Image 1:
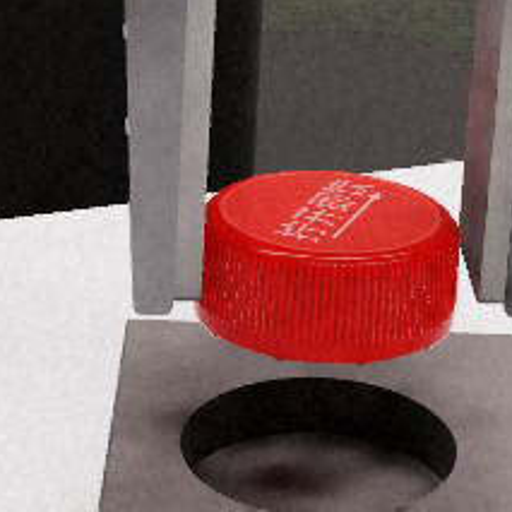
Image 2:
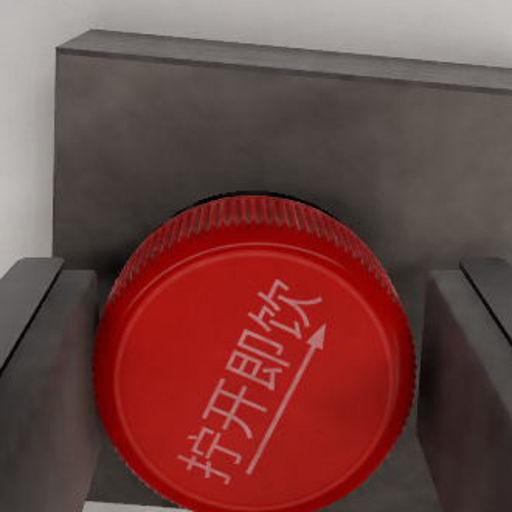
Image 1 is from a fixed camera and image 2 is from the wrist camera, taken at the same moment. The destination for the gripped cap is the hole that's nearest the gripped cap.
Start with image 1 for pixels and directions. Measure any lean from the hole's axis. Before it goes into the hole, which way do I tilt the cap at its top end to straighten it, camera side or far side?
Camera side
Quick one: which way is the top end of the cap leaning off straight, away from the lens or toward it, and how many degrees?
Away from the lens, 4°
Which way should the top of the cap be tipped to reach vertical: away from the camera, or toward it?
toward
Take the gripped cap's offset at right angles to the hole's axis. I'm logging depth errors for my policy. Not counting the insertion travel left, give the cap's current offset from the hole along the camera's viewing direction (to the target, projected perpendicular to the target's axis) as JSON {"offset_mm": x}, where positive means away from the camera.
{"offset_mm": 4.1}
